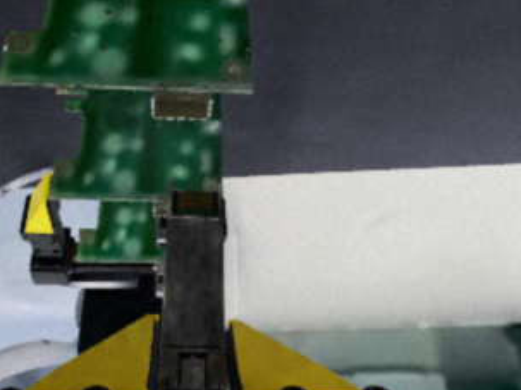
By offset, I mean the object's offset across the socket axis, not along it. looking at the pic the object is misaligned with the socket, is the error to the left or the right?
to the right
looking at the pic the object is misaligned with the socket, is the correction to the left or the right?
to the left
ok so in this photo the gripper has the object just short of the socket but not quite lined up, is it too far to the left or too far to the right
too far to the right
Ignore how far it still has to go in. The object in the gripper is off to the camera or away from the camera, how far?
Away from the camera, 9.9 mm.
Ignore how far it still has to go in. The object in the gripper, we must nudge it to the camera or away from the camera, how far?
To the camera, 9.9 mm.
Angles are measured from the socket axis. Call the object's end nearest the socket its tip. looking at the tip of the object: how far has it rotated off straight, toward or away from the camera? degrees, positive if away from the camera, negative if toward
+6°
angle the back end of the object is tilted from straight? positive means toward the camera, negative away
+6°
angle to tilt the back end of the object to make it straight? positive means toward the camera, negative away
-6°
